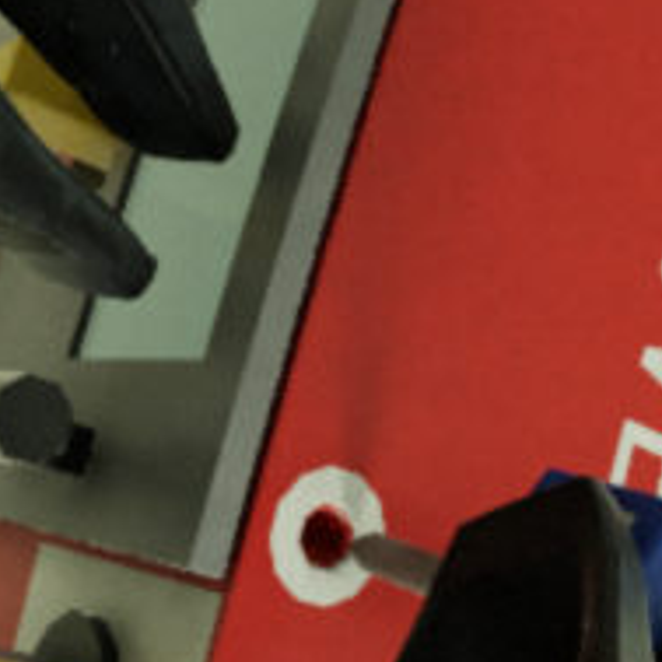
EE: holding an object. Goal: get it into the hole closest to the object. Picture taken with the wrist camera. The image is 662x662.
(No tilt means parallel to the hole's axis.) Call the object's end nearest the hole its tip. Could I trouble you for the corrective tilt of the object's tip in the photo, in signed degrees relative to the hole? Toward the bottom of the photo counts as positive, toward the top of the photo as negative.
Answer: +6°
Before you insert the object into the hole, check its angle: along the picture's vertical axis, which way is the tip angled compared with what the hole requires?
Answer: Up
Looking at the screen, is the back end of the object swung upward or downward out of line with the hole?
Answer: downward
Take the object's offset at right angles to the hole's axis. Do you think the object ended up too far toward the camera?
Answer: No
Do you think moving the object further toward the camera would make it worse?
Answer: No
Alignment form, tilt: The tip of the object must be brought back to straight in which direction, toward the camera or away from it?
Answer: The tip must be brought back 3° toward the camera.
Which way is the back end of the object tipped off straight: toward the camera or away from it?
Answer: The back end is tipped toward the camera.
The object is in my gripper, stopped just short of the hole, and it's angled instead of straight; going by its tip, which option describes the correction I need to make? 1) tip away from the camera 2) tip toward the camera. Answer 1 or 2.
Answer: 2
